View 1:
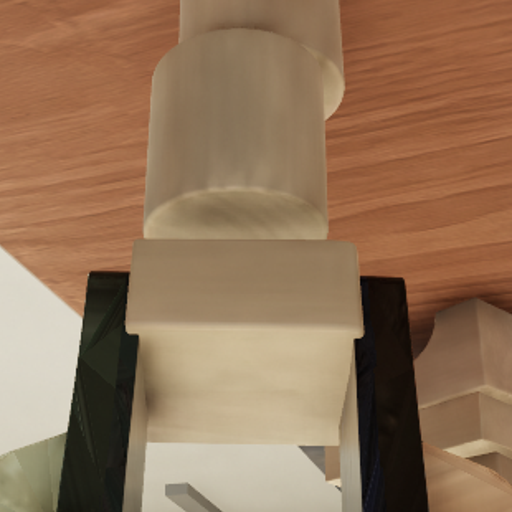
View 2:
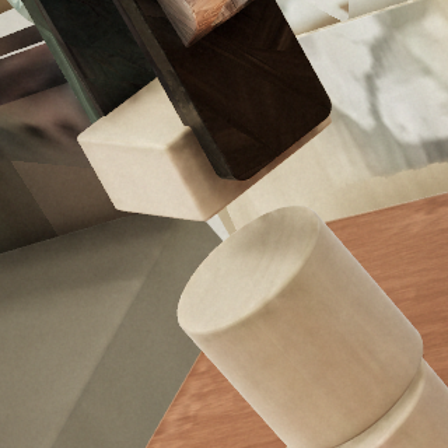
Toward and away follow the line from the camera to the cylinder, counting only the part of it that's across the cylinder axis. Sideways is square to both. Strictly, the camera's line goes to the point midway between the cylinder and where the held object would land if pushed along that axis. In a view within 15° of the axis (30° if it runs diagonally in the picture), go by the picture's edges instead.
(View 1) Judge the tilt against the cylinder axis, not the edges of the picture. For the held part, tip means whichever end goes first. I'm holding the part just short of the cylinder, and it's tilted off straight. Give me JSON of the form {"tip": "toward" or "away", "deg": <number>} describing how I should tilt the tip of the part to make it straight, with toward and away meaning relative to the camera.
{"tip": "toward", "deg": 12}
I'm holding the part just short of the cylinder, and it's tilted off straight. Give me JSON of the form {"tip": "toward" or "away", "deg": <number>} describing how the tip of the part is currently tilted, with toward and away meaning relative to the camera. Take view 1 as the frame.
{"tip": "away", "deg": 12}
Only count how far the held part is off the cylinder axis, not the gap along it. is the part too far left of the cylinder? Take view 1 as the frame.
no
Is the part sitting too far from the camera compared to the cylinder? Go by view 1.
No
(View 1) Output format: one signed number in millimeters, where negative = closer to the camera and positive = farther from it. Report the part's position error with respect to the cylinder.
-8
